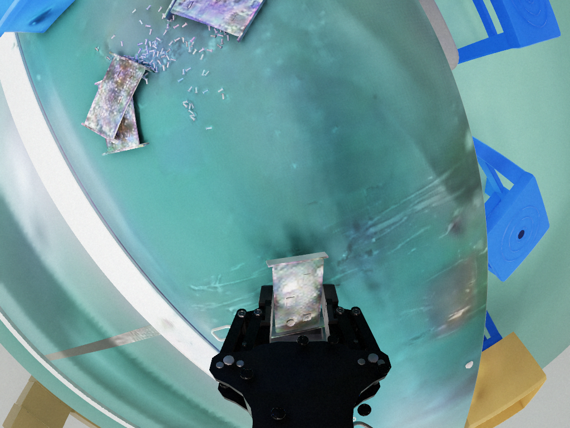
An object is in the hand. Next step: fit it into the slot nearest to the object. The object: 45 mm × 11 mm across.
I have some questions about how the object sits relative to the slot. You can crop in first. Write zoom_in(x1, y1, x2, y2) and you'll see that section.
zoom_in(220, 220, 350, 350)
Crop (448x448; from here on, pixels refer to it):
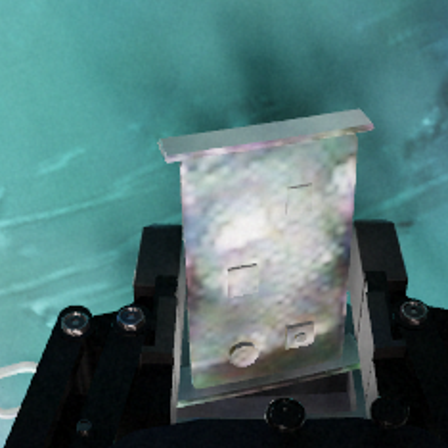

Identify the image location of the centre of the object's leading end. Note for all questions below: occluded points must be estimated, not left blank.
[265, 373]

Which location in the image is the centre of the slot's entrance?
[250, 392]

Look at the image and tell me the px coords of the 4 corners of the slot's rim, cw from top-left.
[147, 371], [351, 364], [357, 410], [143, 418]

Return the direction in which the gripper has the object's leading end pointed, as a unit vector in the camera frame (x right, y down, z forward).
[0.02, 0.94, 0.34]

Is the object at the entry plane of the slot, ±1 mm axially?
no

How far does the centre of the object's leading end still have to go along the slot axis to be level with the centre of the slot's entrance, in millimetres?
9 mm

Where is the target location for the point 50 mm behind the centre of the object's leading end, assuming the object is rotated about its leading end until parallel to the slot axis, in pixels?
[261, 201]

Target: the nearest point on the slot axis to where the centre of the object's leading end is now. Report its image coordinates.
[249, 366]

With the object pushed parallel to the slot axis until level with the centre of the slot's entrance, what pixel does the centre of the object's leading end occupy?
[266, 399]

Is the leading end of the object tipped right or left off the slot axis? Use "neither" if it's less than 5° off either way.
neither

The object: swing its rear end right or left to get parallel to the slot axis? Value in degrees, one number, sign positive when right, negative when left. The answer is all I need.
-1

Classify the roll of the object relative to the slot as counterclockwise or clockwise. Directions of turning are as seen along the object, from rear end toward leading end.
counterclockwise

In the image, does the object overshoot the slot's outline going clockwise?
No.

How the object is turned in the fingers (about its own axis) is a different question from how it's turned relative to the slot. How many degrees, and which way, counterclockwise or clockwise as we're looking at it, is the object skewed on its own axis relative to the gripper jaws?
16 degrees counterclockwise

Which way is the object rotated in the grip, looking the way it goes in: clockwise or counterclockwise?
counterclockwise

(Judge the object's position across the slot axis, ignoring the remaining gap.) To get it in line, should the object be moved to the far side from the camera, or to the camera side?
To the far side from the camera, 2 mm.

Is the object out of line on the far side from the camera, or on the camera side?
On the camera side, 2 mm.

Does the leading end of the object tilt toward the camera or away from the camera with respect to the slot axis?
toward

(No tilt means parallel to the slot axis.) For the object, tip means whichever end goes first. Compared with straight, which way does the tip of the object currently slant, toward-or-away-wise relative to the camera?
Toward the camera

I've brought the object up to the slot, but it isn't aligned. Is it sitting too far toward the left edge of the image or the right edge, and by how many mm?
The right edge, 4 mm

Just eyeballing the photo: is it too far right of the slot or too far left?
It's too far right.
